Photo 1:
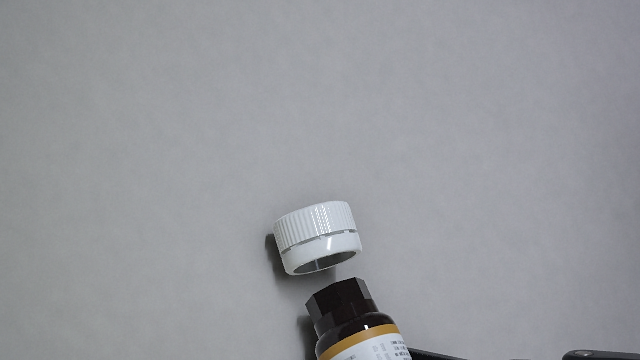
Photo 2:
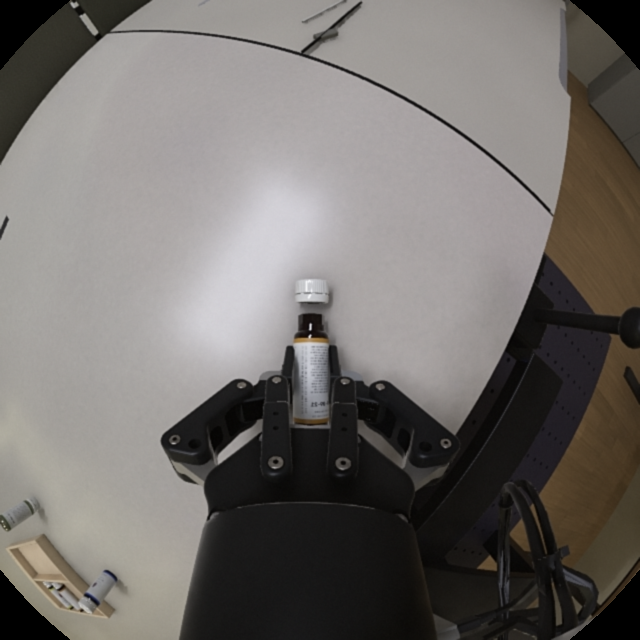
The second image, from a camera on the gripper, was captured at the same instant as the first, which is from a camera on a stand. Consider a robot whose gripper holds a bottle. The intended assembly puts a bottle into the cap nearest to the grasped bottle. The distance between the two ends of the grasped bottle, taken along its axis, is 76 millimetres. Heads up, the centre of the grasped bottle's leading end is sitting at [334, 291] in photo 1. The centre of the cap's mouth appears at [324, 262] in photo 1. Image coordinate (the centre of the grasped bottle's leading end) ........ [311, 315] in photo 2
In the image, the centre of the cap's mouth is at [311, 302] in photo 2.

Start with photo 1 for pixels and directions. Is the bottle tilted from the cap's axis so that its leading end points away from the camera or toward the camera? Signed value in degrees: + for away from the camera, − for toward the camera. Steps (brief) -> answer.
If it were straight, the bottle would be seen about 81° from end-on
It's seen about 75° from end-on
Its tail end leans 81 - 75 = 6° toward the camera, so its leading end points away from the camera
So: 6
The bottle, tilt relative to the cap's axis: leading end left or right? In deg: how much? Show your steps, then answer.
Leading end at [334, 291]
10 mm back along its center line: [348, 323]
If it were straight, that would be at [344, 325]
The difference has a component of 4.1 px right
At about 3.58 px/mm, that's 4.1 / 3.58 = 1.1 mm
Its tail end leans asin(1.1 / 10) = 6° that way, so its leading end points left
So: Left, 6 deg
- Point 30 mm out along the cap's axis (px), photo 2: [311, 346]
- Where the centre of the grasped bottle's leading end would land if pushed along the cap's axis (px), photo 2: [311, 302]
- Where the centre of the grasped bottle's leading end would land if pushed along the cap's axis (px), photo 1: [325, 262]
